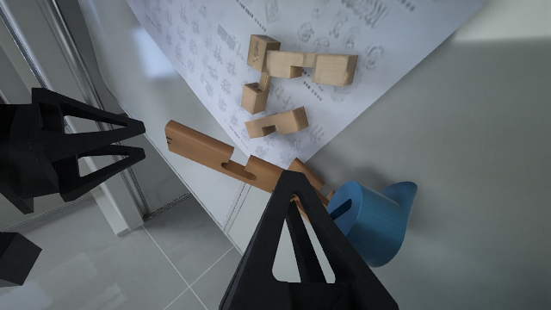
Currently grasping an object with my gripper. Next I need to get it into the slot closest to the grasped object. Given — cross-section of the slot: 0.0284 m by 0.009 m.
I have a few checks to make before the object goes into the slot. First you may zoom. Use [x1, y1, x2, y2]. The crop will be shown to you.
[150, 60, 400, 310]
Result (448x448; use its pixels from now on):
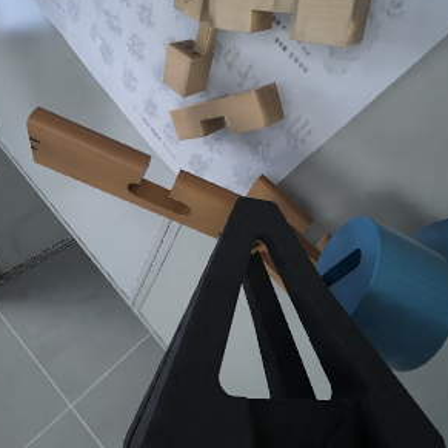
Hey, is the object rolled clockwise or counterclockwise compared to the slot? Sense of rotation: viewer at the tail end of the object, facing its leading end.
Clockwise
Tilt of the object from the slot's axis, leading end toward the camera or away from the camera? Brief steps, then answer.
If it were straight, the object would be seen about 77° from end-on
It's seen about 73° from end-on
Its tail end leans 77 - 73 = 4° toward the camera, so its leading end points away from the camera
Final answer: Away
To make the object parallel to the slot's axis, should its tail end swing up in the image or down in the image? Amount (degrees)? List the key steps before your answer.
Leading end at x=266, y=234
50 mm back along its center line: x=146, y=183
If it were straight, that would be at x=151, y=175
The difference has a component of 8.7 px down in the image
At about 2.67 px/mm, that's 8.7 / 2.67 = 3.3 mm
Its tail end leans asin(3.3 / 50) = 4° that way, so its leading end points up in the image
Final answer: 4° up
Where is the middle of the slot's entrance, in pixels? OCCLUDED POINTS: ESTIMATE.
x=338, y=271
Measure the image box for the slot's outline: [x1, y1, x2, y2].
[318, 248, 361, 292]
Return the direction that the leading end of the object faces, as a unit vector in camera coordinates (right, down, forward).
[0.91, 0.40, 0.11]
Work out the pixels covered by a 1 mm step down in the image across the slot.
2.6
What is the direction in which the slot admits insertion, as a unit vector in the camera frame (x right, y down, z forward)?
[0.89, 0.46, 0.03]
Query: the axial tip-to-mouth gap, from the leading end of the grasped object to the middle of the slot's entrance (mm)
31.9
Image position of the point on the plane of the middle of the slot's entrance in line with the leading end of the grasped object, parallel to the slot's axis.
x=338, y=271
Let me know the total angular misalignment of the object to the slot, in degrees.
6
